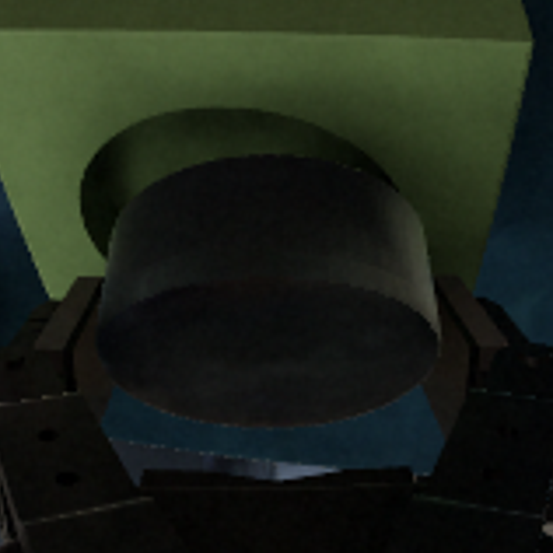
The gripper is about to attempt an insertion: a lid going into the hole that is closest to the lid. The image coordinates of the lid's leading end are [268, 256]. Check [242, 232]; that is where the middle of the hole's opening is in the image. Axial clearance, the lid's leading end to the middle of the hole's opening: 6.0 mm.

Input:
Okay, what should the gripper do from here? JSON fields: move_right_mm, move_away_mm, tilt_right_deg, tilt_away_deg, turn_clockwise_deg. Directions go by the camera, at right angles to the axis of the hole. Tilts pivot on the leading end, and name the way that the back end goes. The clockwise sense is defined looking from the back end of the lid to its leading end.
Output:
{"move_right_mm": -5.7, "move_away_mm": 1.3, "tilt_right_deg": -7, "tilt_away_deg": -4, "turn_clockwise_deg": 0}
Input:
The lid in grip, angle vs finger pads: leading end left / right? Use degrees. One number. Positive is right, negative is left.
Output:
0
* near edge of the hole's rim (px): [257, 107]
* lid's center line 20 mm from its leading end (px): [269, 348]
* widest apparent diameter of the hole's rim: 334 px
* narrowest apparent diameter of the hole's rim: 212 px
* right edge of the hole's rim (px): [407, 254]
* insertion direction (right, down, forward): [0.11, -0.67, 0.73]
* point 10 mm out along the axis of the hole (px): [235, 272]
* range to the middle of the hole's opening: 15.7 cm
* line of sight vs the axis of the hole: 51°
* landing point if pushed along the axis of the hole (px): [271, 232]
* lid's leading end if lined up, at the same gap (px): [238, 256]
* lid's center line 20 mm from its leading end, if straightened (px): [256, 343]
